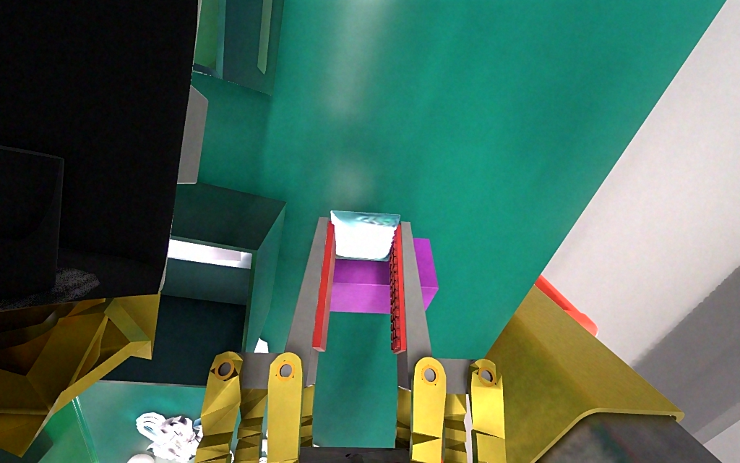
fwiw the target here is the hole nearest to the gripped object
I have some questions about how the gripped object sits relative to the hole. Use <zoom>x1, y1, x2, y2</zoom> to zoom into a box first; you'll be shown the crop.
<zoom>320, 190, 450, 320</zoom>
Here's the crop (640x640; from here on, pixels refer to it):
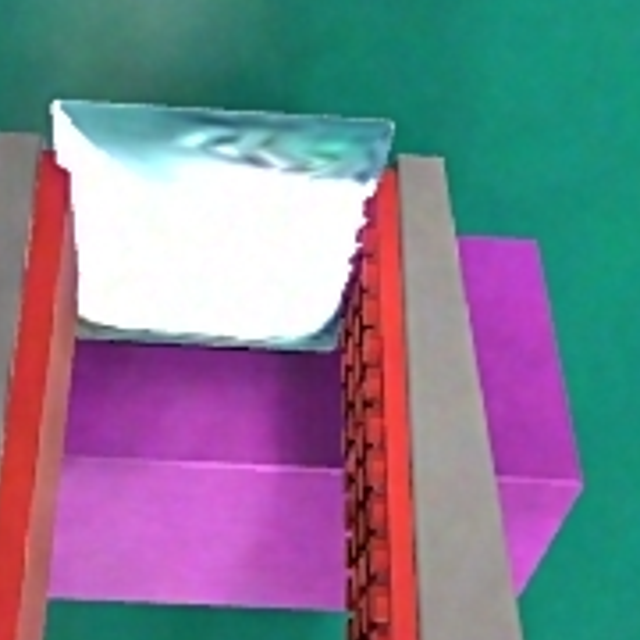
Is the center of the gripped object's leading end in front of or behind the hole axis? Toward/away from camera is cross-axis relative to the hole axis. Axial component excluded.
in front
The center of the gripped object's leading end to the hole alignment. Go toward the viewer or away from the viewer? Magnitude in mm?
away, 4.0 mm
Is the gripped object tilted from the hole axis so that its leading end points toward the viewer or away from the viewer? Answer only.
away
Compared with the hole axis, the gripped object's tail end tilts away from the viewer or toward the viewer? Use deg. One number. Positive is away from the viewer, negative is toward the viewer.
-5.9
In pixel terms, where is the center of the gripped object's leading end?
(205, 342)
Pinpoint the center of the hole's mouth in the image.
(207, 324)
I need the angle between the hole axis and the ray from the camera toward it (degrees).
35.6°
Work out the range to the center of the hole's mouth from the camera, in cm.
15.0 cm
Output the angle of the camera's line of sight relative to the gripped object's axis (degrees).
28.8°
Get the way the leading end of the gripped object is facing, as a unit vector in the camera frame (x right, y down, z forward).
[-0.07, 0.58, 0.81]
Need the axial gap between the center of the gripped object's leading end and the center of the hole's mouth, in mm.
1.6 mm
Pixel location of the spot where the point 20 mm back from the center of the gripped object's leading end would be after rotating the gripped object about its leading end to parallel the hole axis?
(213, 238)
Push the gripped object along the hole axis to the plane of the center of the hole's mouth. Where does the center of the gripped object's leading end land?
(204, 350)
